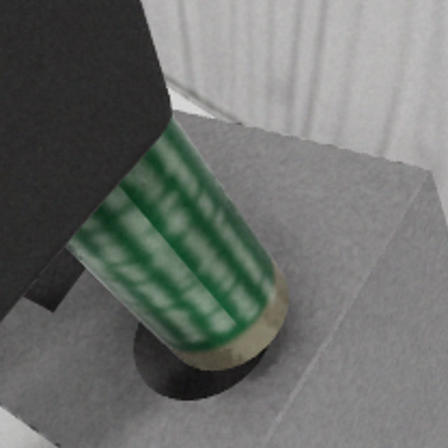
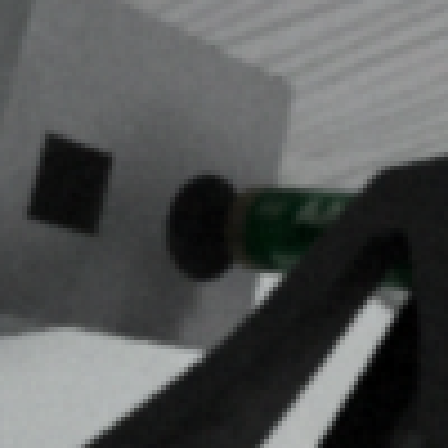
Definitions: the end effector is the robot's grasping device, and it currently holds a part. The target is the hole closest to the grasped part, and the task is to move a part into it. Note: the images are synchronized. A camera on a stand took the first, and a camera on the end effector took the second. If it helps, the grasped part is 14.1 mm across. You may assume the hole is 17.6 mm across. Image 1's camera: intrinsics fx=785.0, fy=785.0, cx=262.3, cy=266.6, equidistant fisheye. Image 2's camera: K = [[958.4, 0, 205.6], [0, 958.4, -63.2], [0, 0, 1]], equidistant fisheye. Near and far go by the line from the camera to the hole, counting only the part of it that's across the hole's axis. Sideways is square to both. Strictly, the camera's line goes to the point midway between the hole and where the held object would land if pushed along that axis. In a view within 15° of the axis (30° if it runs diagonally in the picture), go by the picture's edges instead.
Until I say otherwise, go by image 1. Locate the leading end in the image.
(229, 314)
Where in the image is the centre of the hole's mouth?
(202, 329)
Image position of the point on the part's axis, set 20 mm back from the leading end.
(133, 200)
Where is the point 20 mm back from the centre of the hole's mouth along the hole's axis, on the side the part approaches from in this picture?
(116, 226)
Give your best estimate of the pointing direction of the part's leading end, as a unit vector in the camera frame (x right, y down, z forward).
[0.39, 0.53, 0.75]
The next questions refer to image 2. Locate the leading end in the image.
(253, 228)
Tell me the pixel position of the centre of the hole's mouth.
(207, 228)
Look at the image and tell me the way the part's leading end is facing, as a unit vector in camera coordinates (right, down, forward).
[-0.66, 0.14, 0.74]
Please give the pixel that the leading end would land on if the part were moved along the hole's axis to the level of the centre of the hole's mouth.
(232, 226)
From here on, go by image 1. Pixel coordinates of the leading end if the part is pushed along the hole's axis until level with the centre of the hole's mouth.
(246, 335)
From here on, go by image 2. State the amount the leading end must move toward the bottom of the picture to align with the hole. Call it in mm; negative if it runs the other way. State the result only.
0.6
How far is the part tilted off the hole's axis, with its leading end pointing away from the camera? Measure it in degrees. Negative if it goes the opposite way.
2.0
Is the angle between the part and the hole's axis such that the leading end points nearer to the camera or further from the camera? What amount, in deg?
further, 2.0 deg
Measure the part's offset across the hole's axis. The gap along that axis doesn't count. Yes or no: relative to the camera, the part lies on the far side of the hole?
Yes
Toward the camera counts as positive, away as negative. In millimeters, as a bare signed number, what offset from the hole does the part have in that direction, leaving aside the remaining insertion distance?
-5.7
